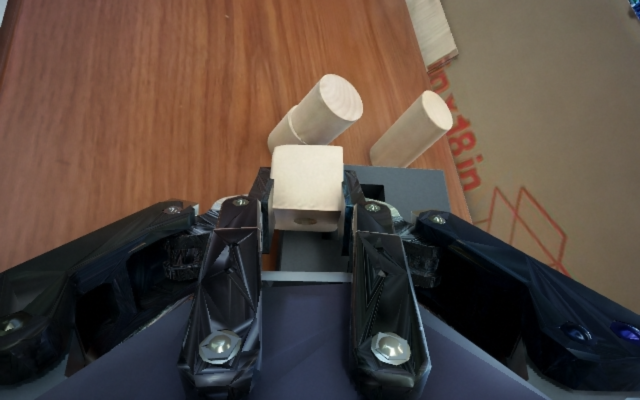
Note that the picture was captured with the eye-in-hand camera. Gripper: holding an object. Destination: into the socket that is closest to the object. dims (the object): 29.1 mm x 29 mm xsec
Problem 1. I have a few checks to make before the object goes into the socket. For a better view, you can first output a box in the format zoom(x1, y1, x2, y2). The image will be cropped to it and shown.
zoom(170, 70, 430, 330)
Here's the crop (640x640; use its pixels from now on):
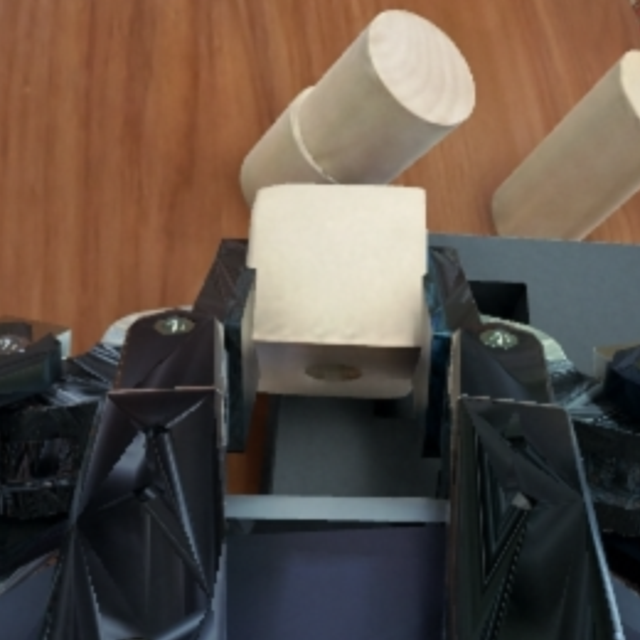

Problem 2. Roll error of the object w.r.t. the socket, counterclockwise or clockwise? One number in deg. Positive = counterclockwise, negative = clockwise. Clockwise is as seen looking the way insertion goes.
0

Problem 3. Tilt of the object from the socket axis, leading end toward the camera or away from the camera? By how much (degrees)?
away, 7°

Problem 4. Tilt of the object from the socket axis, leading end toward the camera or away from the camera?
away

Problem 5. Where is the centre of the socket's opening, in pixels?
(453, 346)

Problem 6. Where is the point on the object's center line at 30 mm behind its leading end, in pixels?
(337, 259)

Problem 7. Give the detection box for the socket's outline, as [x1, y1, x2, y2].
[373, 275, 538, 424]

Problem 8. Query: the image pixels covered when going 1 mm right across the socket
5.1

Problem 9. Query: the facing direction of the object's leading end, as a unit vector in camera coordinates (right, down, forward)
[-0.06, 0.36, 0.93]

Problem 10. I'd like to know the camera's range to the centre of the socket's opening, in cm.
16.0 cm

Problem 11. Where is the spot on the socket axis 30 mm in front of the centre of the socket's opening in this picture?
(482, 265)

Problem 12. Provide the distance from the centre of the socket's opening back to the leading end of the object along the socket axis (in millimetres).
3 mm

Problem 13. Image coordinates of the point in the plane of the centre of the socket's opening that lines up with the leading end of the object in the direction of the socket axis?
(334, 332)
